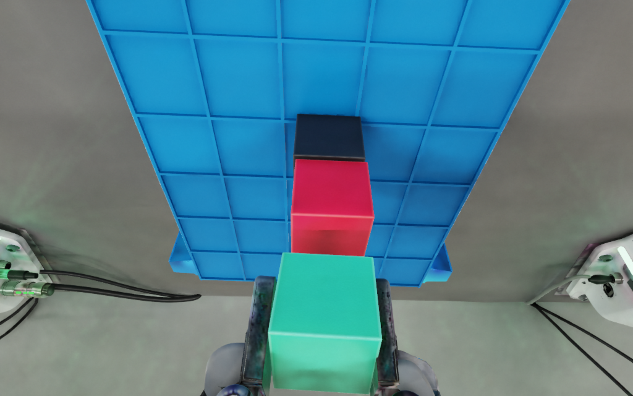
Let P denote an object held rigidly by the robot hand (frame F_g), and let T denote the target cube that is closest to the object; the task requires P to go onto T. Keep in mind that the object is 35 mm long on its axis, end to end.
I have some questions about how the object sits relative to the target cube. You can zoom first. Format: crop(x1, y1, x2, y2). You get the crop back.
crop(180, 106, 470, 396)
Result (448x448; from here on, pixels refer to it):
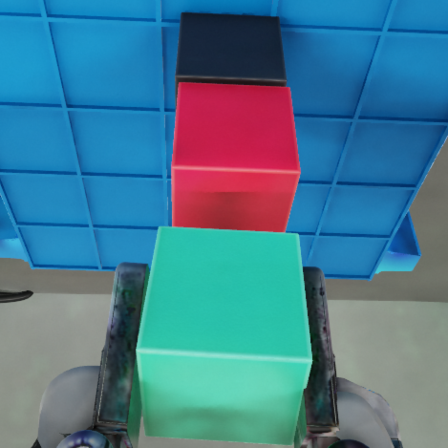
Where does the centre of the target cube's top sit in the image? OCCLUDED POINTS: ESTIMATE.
(231, 208)
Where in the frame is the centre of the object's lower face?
(225, 275)
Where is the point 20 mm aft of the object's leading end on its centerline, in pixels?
(223, 341)
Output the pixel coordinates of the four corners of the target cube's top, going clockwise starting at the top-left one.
(170, 166), (302, 172), (283, 243), (171, 238)
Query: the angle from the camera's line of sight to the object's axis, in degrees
50
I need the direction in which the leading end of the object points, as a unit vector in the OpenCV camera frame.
[0.05, -0.59, 0.81]
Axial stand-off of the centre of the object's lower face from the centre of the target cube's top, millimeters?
20.9 mm
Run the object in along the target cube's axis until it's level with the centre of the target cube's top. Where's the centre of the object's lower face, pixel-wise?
(225, 211)
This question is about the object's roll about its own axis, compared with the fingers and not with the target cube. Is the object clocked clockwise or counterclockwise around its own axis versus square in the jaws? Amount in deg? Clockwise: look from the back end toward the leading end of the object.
1 deg clockwise
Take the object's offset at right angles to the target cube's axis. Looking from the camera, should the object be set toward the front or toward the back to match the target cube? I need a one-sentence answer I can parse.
It should be set toward the front.
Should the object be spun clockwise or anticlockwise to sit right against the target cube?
clockwise
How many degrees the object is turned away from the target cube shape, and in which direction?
2° counterclockwise
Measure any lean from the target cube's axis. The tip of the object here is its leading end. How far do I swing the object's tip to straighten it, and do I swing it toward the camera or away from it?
11°, toward the camera
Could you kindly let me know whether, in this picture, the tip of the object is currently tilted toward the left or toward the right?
The tip is tilted toward the right.
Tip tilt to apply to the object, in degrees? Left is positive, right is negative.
+2°
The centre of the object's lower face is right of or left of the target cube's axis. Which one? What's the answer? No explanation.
Left
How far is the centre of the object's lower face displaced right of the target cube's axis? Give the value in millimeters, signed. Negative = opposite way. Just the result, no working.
-1.7
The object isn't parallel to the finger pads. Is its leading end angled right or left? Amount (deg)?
1 deg right
